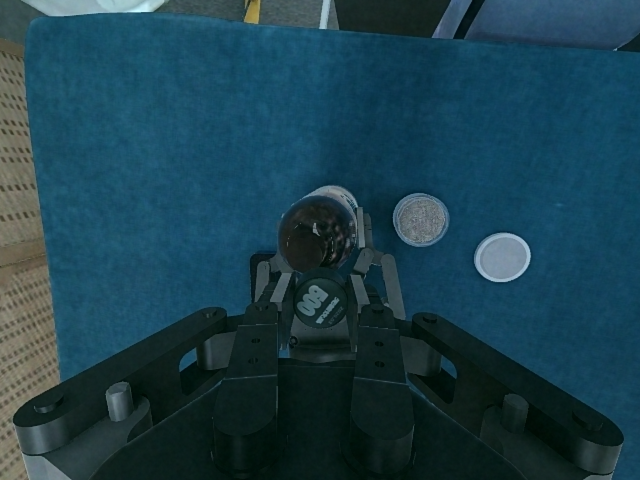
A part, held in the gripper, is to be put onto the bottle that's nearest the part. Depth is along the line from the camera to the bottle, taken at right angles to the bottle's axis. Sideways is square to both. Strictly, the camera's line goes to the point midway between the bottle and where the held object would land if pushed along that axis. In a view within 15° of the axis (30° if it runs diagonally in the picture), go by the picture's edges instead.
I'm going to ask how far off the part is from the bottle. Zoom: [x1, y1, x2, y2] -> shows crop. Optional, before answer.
[260, 200, 410, 350]
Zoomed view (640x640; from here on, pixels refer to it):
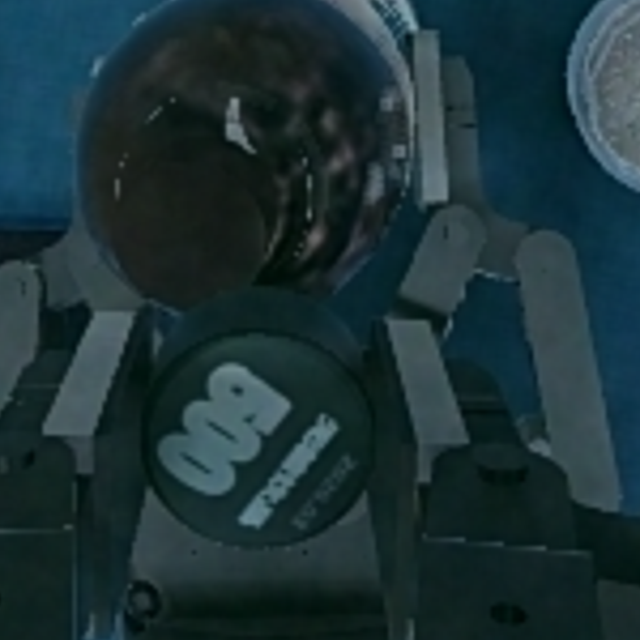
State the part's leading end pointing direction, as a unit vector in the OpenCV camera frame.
[0.02, -0.25, 0.97]
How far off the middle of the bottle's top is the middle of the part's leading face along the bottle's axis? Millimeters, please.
32.7 mm
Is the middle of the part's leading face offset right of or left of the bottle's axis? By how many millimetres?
right, 18.2 mm
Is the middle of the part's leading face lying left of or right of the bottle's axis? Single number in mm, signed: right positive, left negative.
18.2
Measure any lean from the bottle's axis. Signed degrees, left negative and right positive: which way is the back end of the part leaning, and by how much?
+6°
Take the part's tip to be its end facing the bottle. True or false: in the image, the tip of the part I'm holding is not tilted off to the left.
False
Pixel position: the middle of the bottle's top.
[188, 237]
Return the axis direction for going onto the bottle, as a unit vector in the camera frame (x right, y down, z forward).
[0.14, -0.24, 0.96]
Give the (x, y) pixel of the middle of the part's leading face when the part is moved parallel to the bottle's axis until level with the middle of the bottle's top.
[289, 302]
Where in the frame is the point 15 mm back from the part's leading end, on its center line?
[257, 443]
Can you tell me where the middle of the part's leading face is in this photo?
[260, 390]
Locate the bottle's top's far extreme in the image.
[156, 304]
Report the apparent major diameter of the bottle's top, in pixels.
159 px
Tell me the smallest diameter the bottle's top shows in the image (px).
148 px
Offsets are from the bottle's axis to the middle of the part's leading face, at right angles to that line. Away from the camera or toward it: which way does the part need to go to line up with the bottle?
toward
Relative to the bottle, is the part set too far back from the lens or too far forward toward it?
Too far back from the lens, 2.3 mm.
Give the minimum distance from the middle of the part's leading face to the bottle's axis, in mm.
18.4 mm
